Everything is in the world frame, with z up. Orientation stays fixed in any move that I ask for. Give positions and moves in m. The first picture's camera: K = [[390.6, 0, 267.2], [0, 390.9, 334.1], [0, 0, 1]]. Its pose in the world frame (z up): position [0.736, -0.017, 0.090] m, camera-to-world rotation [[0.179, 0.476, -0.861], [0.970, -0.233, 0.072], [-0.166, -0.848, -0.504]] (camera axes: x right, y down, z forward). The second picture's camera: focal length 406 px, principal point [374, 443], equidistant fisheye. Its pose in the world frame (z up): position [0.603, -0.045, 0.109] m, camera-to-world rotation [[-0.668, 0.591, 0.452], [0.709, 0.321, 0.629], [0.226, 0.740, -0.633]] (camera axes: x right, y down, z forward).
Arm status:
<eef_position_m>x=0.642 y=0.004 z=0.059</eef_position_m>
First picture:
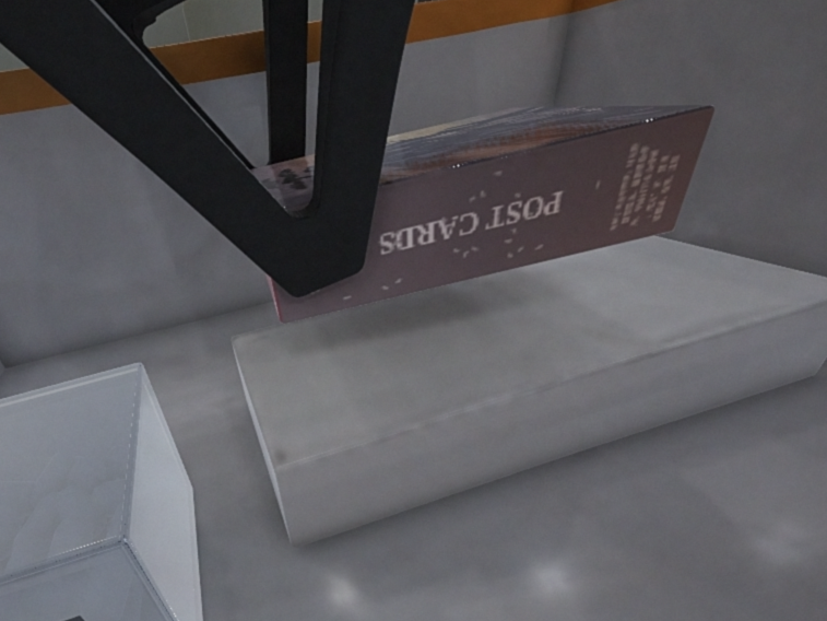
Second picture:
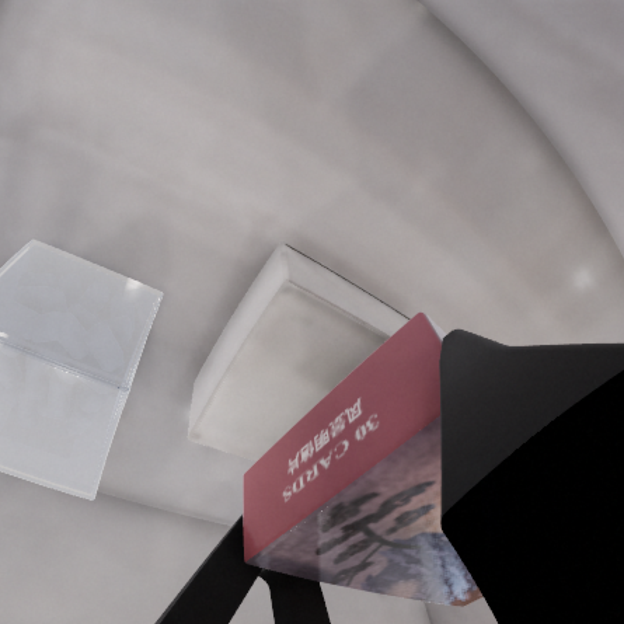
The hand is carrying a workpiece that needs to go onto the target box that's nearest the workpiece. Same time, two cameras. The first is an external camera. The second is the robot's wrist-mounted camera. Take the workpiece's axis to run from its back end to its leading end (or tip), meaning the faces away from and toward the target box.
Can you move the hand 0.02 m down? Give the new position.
x=0.642 y=0.004 z=0.039
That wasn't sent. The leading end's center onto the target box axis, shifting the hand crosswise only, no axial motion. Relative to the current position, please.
x=0.010 y=0.020 z=0.000
